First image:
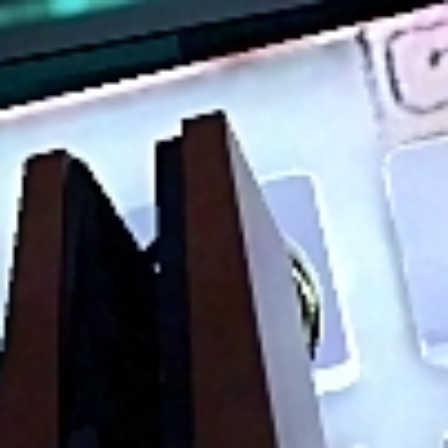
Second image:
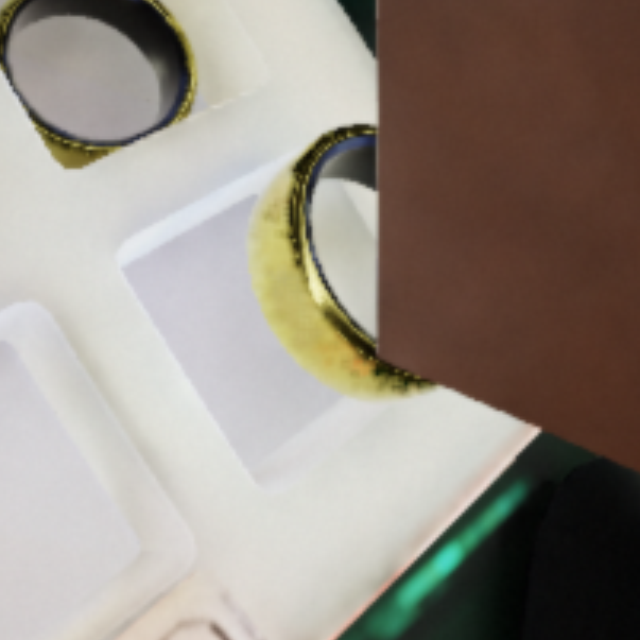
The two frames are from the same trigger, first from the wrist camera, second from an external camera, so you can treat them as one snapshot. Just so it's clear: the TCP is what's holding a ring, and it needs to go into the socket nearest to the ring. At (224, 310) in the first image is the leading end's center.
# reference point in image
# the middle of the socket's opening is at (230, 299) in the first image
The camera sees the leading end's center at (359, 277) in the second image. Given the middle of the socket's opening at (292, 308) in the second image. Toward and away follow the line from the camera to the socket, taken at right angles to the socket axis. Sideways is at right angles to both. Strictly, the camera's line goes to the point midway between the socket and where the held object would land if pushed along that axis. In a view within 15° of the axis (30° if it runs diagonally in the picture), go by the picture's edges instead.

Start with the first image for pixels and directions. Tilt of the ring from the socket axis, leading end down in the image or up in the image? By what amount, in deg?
5° up
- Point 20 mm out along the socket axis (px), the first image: (221, 319)
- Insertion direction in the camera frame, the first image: [0.10, -0.17, 0.98]
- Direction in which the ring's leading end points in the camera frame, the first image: [0.18, -0.25, 0.95]
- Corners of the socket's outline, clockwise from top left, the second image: (110, 252), (313, 143), (442, 355), (268, 501)
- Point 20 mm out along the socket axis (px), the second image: (416, 250)
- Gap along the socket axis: 11.7 mm
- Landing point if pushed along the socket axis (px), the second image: (293, 308)
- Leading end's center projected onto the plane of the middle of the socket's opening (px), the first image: (229, 299)
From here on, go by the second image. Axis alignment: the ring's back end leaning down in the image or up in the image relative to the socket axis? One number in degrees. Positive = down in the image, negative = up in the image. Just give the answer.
-4
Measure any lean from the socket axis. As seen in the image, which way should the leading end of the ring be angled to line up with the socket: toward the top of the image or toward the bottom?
top
